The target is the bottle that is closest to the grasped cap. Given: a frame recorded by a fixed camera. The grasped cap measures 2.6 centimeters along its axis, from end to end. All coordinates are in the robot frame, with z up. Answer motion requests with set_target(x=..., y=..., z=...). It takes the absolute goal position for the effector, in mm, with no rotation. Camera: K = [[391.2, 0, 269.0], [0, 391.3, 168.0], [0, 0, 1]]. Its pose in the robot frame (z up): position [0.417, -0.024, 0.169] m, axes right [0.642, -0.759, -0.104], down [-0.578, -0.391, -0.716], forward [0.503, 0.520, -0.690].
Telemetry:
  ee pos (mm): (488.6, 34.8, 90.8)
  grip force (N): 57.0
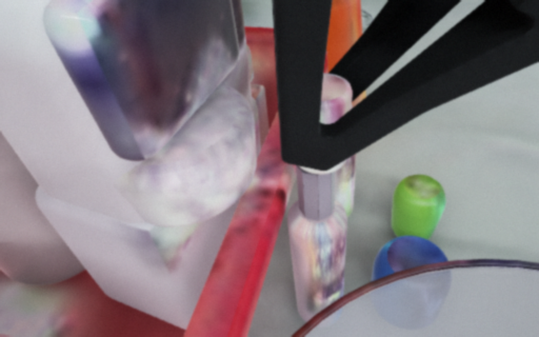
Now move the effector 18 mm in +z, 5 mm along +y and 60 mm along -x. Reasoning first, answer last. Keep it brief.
Now at (488.6, 34.8, 90.8)
Move by (-60.0, 5.0, 18.0)
x: 488.6 - 60.0 = 428.6
y: 34.8 + 5.0 = 39.8
z: 90.8 + 18.0 = 108.8
Answer: set_target(x=428.6, y=39.8, z=108.8)

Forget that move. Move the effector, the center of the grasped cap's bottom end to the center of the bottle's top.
set_target(x=488.3, y=36.6, z=88.2)

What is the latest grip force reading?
57.0 N
